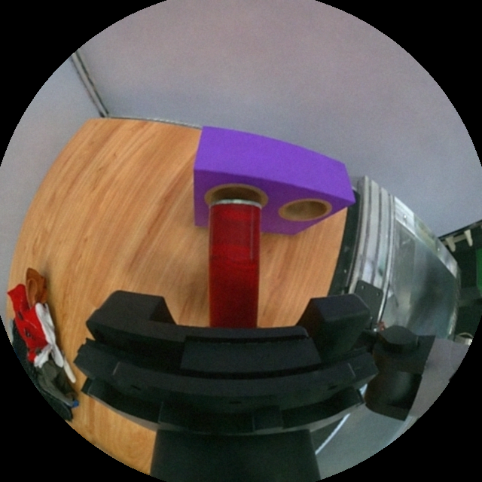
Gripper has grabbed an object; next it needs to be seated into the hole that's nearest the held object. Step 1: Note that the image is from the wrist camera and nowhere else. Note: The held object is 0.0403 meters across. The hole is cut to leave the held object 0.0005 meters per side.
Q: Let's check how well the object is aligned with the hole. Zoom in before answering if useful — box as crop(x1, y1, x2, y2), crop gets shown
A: crop(150, 130, 420, 400)
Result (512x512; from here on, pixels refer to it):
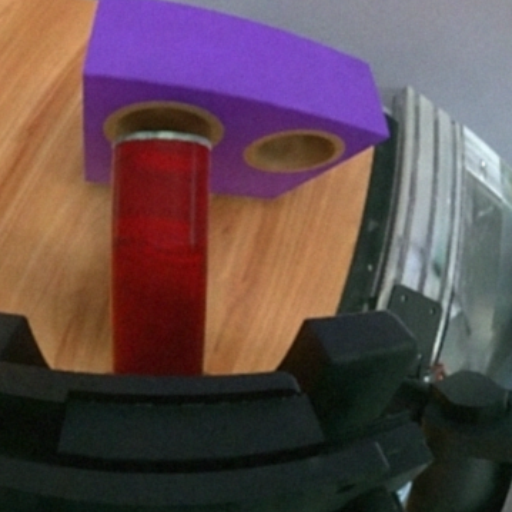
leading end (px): [161, 143]
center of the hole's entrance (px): [163, 133]
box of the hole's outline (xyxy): [113, 107, 213, 153]
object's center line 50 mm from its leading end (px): [159, 267]
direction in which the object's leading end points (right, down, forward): [0.02, -1.00, 0.02]
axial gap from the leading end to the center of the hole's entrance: 0.005 m
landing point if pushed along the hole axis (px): [162, 133]
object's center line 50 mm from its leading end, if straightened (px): [158, 268]
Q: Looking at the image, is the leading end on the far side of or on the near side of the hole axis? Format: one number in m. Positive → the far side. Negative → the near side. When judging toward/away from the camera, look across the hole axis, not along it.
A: 0.000
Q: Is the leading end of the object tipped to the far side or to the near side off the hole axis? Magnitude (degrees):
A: near side, 13 deg
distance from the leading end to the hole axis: 0.001 m
